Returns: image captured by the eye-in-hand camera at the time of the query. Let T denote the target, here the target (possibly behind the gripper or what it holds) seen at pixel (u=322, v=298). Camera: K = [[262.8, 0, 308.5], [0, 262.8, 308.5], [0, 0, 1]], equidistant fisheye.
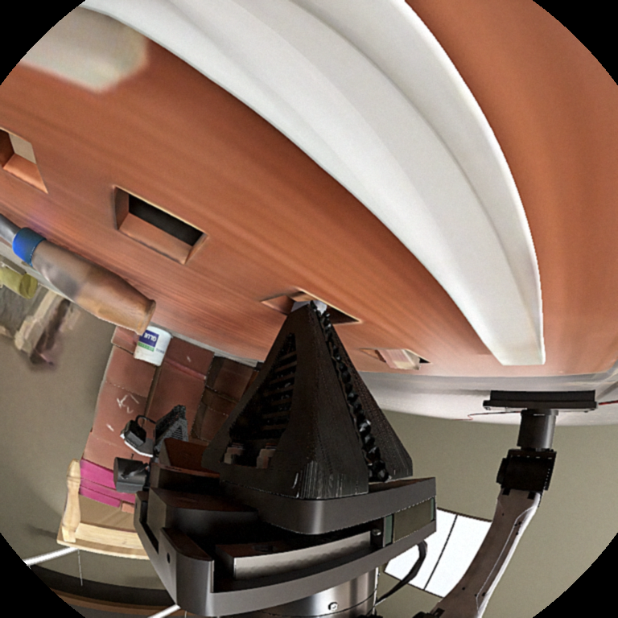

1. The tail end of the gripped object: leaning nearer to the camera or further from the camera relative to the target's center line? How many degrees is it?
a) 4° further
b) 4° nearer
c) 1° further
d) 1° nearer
a
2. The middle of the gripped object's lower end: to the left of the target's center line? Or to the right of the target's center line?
left
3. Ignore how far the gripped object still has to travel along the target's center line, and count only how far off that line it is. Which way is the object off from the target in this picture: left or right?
left
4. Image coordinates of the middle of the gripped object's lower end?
(310, 303)
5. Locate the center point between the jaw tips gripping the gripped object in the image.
(306, 311)
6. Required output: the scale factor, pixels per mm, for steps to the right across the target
2.1
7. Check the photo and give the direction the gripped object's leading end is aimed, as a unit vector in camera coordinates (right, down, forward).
[0.32, -0.91, 0.25]
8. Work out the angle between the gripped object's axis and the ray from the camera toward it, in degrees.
74
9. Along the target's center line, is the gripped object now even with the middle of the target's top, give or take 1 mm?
no
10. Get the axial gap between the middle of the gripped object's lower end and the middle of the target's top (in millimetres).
3.7
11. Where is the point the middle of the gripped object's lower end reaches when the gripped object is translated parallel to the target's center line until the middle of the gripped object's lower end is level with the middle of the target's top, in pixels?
(312, 295)
